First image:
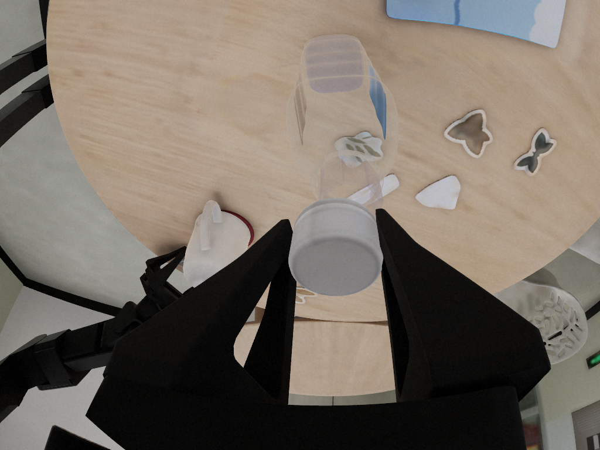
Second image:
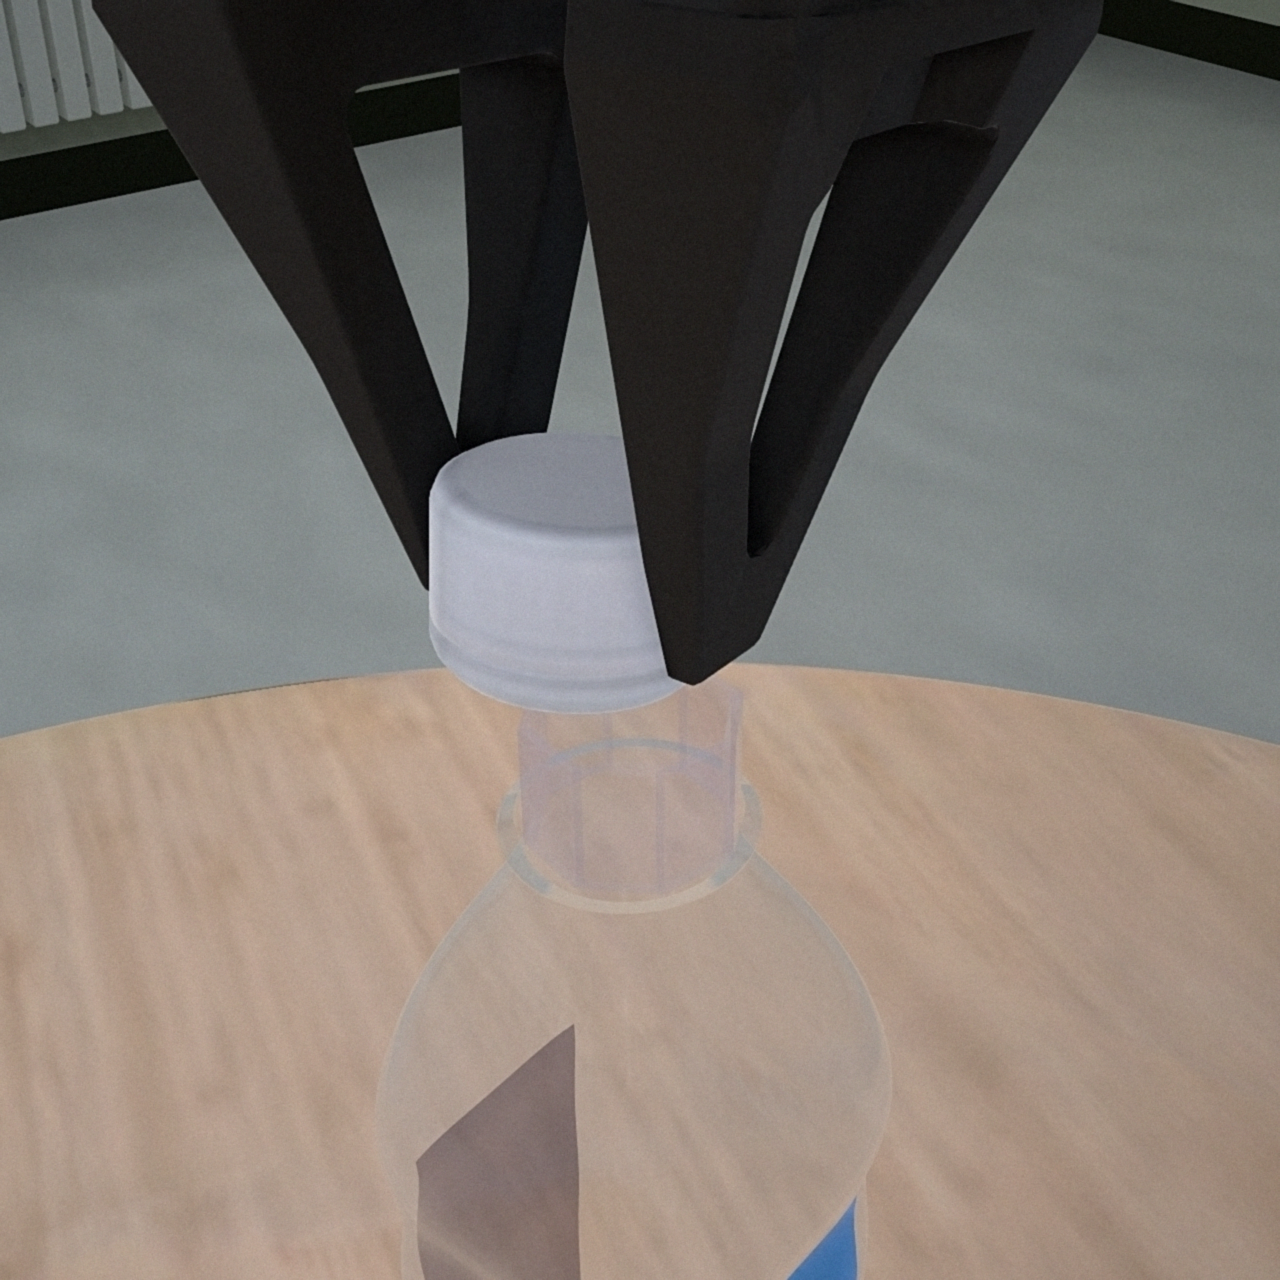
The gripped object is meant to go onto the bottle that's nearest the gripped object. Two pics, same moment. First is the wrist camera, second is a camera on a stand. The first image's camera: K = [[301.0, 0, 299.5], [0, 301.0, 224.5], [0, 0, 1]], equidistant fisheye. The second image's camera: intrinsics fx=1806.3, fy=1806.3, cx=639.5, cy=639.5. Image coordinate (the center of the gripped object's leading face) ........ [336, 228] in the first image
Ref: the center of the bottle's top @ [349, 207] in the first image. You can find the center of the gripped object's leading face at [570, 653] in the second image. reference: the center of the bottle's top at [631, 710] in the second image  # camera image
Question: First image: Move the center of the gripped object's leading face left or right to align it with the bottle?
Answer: Right
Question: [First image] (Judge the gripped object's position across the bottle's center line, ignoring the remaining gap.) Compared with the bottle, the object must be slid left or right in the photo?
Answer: Right
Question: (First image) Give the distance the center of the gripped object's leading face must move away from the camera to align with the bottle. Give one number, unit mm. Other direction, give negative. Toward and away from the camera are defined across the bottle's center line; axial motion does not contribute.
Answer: -3.8
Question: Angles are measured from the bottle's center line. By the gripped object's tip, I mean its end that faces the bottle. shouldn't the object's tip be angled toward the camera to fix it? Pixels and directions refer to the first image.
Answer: yes
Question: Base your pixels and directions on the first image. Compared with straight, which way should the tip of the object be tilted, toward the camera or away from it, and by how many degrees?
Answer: Toward the camera, 7°
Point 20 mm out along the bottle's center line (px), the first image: [352, 246]
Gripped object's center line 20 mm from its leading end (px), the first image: [335, 267]
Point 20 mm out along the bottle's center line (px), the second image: [628, 562]
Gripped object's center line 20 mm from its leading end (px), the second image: [578, 492]
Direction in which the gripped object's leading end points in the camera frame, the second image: [-0.06, 0.89, 0.45]
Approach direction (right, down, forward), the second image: [0.01, 0.84, 0.54]
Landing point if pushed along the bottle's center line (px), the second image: [572, 707]
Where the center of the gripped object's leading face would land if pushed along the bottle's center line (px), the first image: [335, 215]
